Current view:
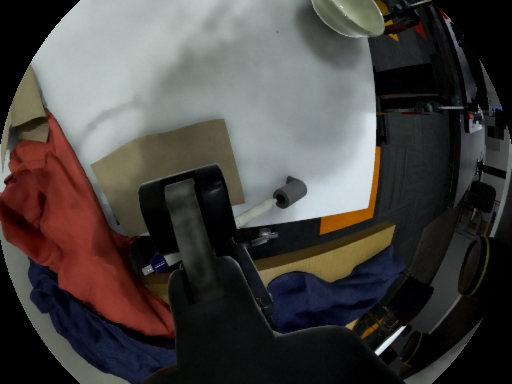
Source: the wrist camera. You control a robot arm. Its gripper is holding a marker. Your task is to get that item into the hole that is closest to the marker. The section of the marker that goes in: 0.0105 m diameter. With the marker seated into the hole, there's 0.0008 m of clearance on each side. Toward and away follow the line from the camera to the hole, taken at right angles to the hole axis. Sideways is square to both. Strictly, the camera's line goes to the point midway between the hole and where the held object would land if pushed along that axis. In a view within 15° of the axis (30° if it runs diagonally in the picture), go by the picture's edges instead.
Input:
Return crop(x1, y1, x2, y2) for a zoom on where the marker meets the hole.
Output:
crop(220, 140, 320, 240)
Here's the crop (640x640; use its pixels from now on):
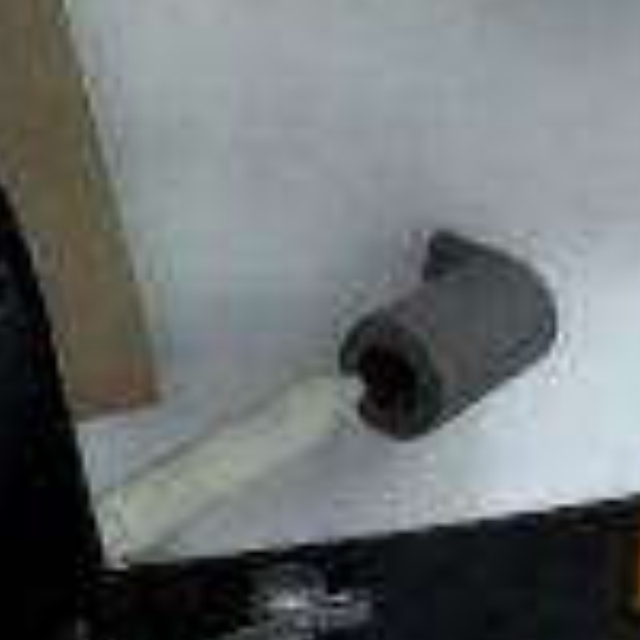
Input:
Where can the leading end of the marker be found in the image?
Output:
(359, 384)
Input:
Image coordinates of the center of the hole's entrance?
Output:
(388, 379)
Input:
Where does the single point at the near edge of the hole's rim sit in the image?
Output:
(411, 367)
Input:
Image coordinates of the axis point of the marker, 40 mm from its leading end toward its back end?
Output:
(172, 491)
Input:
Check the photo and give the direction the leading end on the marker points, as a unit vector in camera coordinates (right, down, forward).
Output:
[0.74, -0.36, 0.57]
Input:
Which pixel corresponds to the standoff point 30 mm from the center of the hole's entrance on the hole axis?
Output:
(262, 451)
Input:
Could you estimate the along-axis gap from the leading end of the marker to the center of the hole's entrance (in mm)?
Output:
4 mm
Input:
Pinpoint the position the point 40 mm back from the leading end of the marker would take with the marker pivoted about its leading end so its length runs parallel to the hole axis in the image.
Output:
(179, 484)
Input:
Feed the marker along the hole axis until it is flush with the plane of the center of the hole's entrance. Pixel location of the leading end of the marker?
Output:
(375, 375)
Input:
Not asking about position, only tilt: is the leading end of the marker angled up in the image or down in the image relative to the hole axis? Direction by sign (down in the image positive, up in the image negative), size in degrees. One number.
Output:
-0.6
